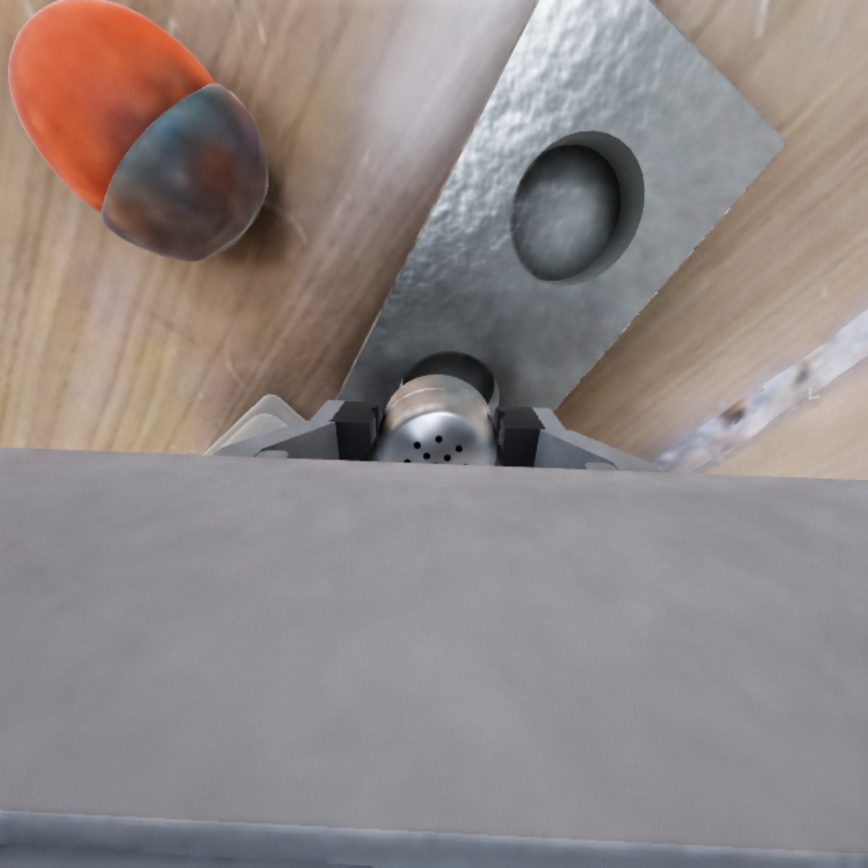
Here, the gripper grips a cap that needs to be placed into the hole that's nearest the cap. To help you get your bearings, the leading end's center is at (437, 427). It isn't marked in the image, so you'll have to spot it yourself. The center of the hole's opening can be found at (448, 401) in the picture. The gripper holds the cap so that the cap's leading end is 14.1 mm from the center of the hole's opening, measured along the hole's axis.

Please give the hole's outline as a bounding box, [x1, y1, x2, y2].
[398, 351, 499, 444]
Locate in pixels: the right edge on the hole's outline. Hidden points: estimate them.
(499, 401)
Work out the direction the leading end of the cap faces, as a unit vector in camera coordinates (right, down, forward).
[0.02, -0.43, 0.90]
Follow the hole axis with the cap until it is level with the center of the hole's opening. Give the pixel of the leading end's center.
(438, 407)
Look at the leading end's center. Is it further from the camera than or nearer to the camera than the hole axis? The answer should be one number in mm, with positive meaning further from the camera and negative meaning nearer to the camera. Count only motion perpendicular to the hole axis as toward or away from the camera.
2.4
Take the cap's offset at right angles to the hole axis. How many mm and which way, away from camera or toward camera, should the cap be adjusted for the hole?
2.4 mm toward the camera.
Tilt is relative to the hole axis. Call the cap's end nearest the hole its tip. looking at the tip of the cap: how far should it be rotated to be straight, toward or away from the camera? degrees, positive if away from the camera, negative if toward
-3.6°
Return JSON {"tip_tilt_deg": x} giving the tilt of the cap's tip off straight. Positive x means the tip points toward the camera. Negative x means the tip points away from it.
{"tip_tilt_deg": -3.6}
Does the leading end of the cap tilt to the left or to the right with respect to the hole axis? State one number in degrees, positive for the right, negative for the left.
-0.6
